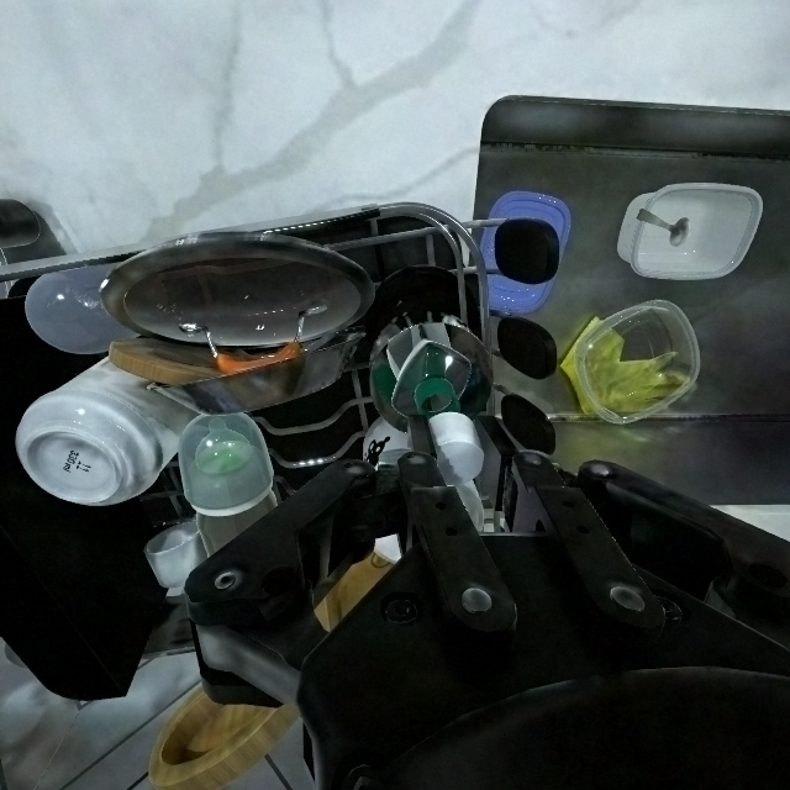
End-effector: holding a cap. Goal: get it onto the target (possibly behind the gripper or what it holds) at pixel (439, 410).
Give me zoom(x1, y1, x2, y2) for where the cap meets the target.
zoom(390, 370, 520, 500)
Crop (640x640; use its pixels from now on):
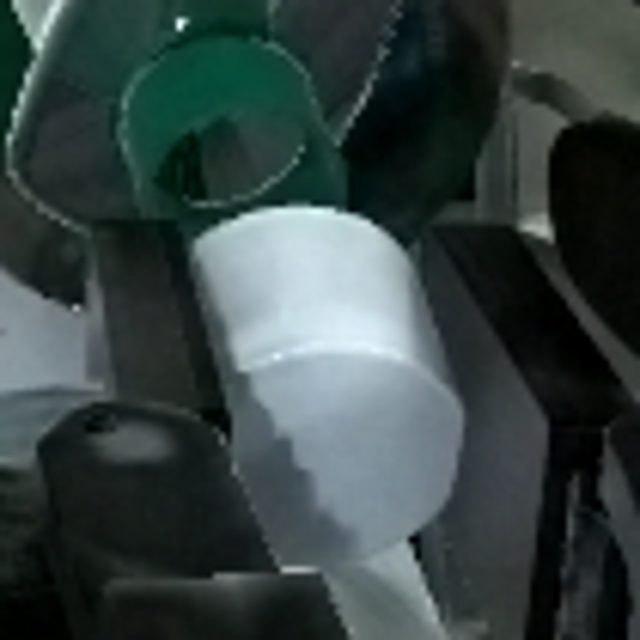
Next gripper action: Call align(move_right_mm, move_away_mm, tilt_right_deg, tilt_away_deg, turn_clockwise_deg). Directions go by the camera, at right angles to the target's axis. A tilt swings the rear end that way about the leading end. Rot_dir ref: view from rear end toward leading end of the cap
align(0.0, 3.2, 2, -7, 0)
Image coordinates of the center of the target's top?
[244, 197]
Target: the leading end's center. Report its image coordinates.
[284, 318]
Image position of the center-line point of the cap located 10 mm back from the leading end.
[304, 395]
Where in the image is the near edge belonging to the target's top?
[214, 108]
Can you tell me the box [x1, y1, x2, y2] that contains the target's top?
[141, 104, 347, 287]
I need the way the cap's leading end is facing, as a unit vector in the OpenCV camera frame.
[-0.05, -0.54, 0.84]
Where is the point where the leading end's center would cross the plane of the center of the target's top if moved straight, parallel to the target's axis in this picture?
[235, 170]
